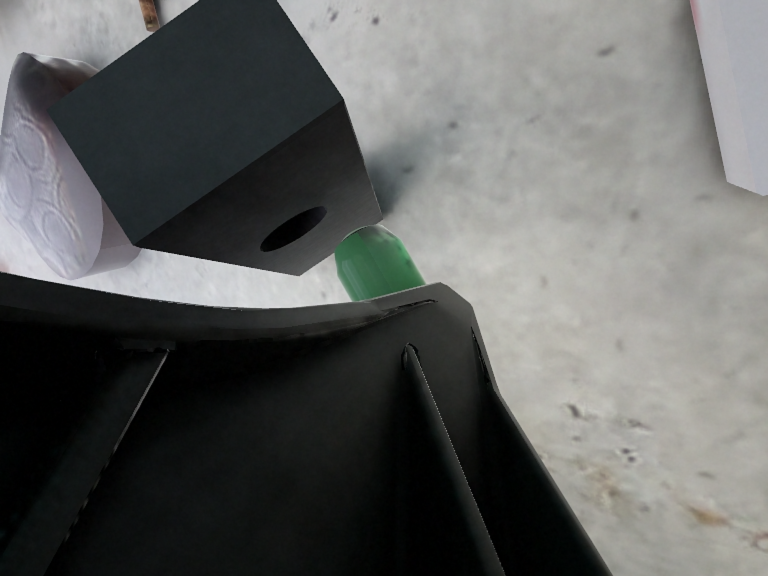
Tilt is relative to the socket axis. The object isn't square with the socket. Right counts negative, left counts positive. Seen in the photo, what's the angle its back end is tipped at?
4°
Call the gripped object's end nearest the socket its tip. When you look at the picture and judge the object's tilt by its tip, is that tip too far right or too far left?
The tip is too far right.
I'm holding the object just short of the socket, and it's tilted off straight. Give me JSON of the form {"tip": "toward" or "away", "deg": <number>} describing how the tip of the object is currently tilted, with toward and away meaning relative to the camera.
{"tip": "away", "deg": 6}
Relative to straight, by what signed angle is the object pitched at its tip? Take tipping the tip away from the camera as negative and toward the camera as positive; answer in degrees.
-6°
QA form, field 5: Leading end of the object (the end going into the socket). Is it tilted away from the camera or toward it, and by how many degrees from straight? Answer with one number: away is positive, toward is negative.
6°
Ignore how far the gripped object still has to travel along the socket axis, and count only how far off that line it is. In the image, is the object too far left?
No
